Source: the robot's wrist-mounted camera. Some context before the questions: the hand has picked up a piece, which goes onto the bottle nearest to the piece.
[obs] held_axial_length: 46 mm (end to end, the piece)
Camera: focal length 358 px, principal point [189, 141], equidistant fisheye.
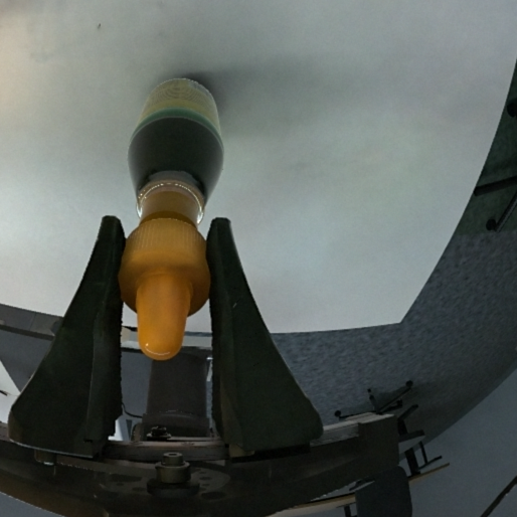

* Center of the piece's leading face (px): [166, 255]
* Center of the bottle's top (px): [167, 235]
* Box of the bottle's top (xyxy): [136, 210, 198, 258]
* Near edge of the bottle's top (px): [170, 210]
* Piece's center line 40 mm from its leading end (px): [160, 336]
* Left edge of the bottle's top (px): [136, 232]
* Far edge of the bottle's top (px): [165, 258]
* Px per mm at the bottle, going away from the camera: 1.9
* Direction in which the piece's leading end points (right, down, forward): [-0.02, -0.26, 0.97]
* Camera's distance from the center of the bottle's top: 14.8 cm
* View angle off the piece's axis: 33°
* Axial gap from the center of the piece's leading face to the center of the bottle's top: 18.7 mm
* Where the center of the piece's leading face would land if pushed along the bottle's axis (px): [169, 224]
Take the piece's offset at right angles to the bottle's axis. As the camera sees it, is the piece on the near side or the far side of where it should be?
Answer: the near side
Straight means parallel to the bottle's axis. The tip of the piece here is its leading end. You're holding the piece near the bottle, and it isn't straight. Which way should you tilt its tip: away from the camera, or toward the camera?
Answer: toward
